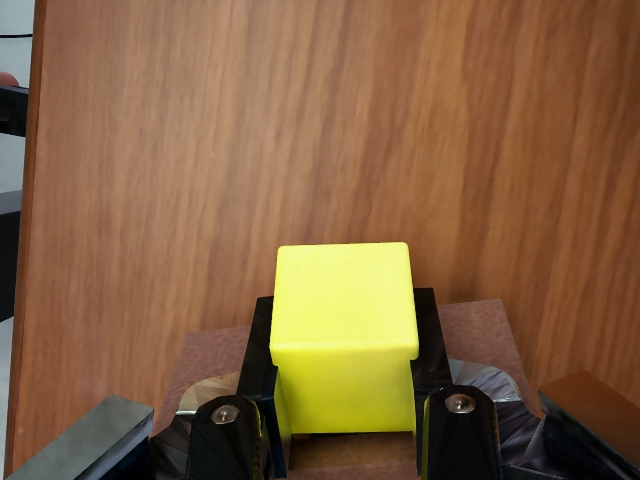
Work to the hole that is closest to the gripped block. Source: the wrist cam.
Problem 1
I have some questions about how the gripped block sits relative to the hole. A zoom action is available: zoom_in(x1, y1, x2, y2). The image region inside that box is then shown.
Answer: zoom_in(190, 140, 530, 480)
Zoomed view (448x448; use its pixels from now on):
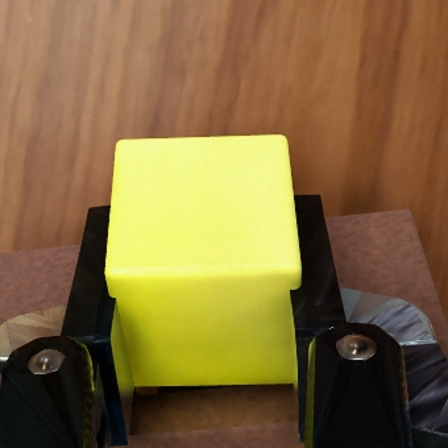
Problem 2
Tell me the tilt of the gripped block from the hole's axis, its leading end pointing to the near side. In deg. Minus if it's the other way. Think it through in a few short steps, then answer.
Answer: Leading end at (210,314)
20 mm back along its center line: (206,237)
If it were straight, that would be at (193,223)
The difference has a component of 13.5 px to the near side
At about 3.67 px/mm, that's 13.5 / 3.67 = 3.7 mm
Its tail end leans asin(3.7 / 20) = 11° that way, so its leading end points to the far side
So: -11
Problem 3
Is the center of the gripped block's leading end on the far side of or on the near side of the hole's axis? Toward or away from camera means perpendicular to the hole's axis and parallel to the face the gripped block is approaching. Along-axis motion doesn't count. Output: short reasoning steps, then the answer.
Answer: Leading end at (210,314), hole at (224,320)
Gap along the axis ≈ 5.0 mm
Pushed straight in, it lands at (215,335)
Its miss has a component of 13.6 px to the near side
Scale that way ≈ 3.85 px/mm
Offset = 13.6 / 3.85 = 3.5 mm
So: near side
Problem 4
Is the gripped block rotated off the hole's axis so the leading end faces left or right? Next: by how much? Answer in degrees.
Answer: 5 degrees left
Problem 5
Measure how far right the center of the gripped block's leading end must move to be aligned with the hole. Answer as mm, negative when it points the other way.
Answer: 2.3
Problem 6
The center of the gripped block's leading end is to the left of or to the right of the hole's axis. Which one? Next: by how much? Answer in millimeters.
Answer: 2.3 mm left
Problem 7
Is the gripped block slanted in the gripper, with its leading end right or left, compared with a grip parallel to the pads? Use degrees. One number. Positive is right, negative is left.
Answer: -2
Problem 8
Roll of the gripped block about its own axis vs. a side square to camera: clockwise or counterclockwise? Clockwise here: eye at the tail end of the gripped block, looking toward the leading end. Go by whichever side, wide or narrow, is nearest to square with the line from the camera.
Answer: clockwise
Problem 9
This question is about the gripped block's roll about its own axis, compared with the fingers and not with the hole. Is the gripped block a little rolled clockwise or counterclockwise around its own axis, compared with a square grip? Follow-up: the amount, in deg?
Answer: 0 degrees
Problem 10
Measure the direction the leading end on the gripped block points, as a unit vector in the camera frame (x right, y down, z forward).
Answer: [0.06, 0.76, 0.65]
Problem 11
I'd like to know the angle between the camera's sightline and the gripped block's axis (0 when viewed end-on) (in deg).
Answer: 38
